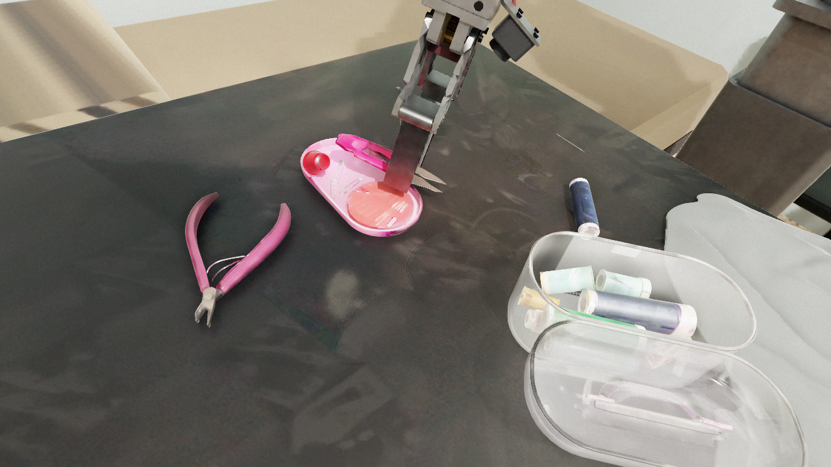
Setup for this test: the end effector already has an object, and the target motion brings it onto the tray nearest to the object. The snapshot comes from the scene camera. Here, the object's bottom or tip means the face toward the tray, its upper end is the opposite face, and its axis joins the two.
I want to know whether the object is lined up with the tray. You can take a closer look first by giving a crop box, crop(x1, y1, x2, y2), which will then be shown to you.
crop(210, 0, 570, 360)
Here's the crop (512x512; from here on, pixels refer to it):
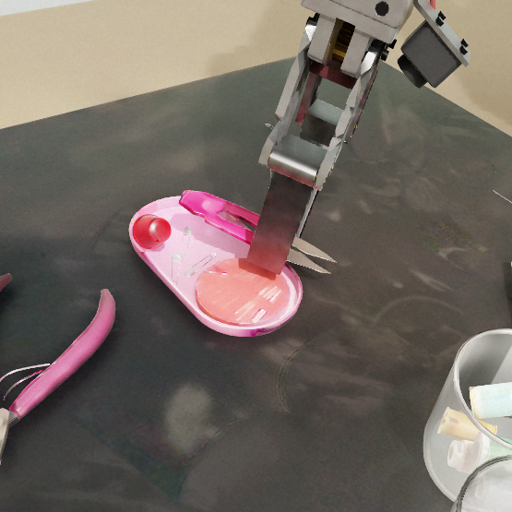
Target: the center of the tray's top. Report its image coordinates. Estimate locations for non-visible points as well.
x=213, y=256
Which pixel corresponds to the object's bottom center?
x=257, y=233
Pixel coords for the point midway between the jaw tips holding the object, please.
x=275, y=246
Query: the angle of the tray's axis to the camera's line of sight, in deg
49
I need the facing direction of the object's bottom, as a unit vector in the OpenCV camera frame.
[-0.30, 0.56, 0.77]
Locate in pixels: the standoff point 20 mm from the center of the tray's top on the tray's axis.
x=214, y=228
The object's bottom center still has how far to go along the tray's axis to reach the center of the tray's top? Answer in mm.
11.8 mm
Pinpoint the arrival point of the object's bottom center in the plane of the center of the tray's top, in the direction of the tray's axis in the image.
x=256, y=248
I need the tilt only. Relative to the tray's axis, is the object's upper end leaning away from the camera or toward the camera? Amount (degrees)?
7° toward
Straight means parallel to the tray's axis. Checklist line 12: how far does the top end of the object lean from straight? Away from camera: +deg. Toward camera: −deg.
-7°
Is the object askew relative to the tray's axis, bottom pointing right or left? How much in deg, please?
11° left
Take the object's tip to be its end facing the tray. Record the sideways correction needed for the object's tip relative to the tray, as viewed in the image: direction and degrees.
Right, 11°
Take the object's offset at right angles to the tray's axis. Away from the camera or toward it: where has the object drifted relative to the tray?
Away from it
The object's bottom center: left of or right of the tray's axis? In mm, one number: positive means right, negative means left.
+24.5
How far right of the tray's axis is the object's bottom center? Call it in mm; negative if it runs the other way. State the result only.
+24.5
